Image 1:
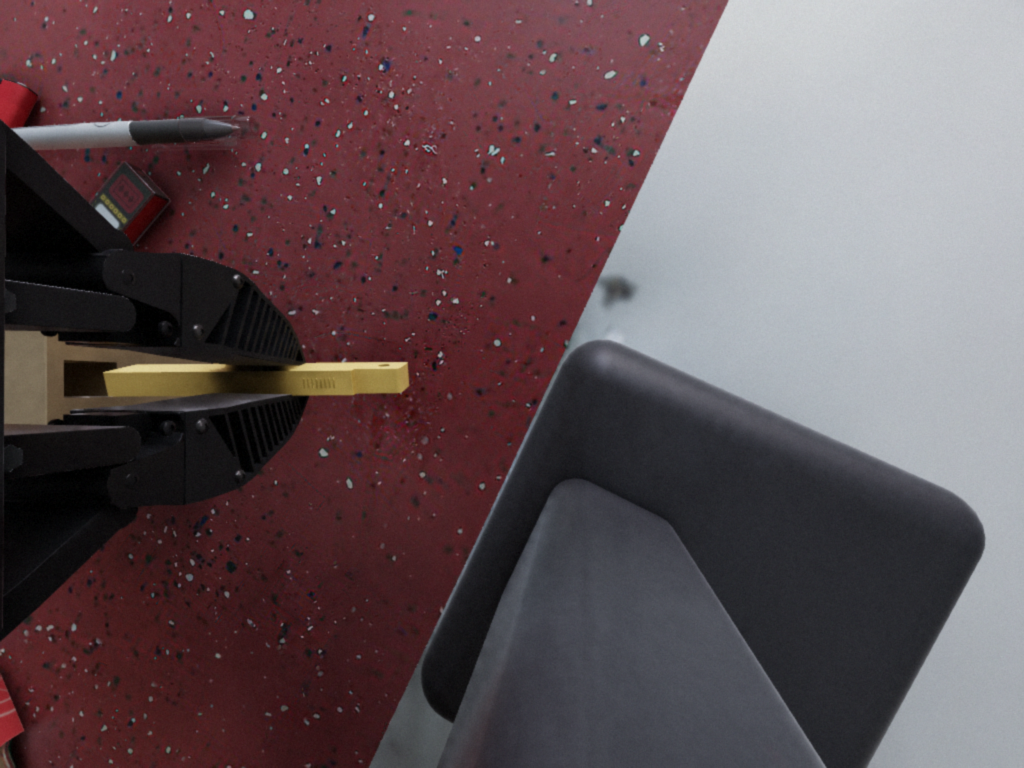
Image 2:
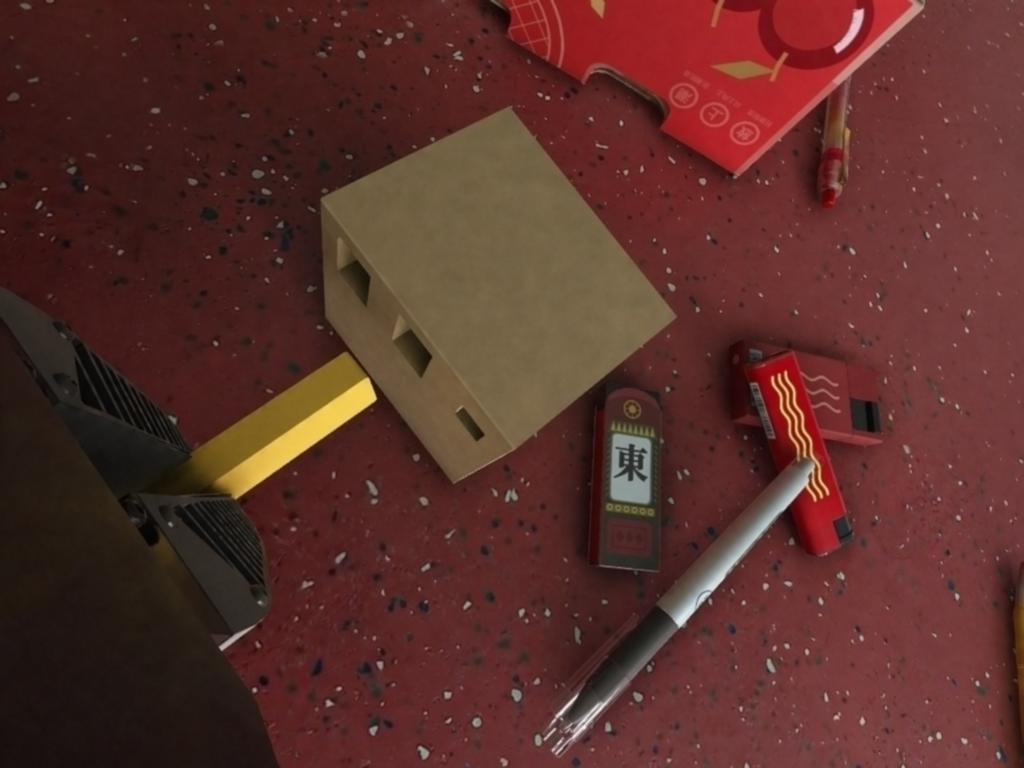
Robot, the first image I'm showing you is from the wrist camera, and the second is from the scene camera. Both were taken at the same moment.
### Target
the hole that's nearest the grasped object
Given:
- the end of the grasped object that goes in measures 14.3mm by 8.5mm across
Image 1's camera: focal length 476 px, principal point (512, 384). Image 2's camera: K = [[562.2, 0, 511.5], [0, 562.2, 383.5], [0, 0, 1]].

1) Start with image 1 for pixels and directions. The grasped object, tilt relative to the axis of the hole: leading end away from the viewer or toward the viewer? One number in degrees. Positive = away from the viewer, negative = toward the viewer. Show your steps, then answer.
Leading end at (121, 380)
50 mm back along its center line: (257, 378)
If it were straight, that would be at (249, 379)
The difference has a component of 8.5 px away from the viewer
At about 1.96 px/mm, that's 8.5 / 1.96 = 4.3 mm
Its rear end leans asin(4.3 / 50) = 5° that way, so its leading end points toward the viewer
So: -5
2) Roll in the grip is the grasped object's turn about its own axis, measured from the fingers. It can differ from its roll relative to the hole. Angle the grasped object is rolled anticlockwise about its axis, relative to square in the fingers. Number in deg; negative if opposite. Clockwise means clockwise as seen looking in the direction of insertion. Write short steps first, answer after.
Across its leading end, its midline runs from (119, 368) to (124, 391)
Square in the fingers, that would run from (121, 368) to (121, 391)
So it's rolled about 13° anticlockwise
So: 13
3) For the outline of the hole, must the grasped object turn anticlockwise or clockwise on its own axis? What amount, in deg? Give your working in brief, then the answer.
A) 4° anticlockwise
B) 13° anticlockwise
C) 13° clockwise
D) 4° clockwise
Across its leading end, its midline runs from (119, 368) to (124, 391)
Matched to the hole, that would run from (121, 368) to (121, 391)
So it's rolled about 13° anticlockwise
So: C
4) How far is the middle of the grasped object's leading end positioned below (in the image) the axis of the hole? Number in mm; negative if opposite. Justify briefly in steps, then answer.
Leading end at (121, 380), hole at (91, 379)
Gap along the axis ≈ 14.4 mm
Pushed straight in, it lands at (87, 380)
Its miss has a component of 0.9 px toward the bottom of the picture
Scale that way ≈ 2.75 px/mm
Offset = 0.9 / 2.75 = 0.3 mm
So: 0.3
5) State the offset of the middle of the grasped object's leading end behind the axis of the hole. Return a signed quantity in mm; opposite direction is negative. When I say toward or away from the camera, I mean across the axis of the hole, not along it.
-1.7
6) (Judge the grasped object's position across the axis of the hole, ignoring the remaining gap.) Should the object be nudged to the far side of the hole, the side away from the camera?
Yes
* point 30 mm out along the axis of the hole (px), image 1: (164, 378)
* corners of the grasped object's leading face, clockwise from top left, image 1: (101, 372), (135, 364), (140, 386), (106, 396)
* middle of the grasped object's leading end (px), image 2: (362, 376)
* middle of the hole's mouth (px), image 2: (410, 348)
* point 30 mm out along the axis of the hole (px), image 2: (307, 415)
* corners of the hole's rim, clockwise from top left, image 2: (398, 313), (432, 356), (421, 378), (391, 340)
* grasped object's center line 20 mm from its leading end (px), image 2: (289, 425)
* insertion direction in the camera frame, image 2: [0.73, -0.55, 0.39]
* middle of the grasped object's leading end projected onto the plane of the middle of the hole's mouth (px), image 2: (410, 344)
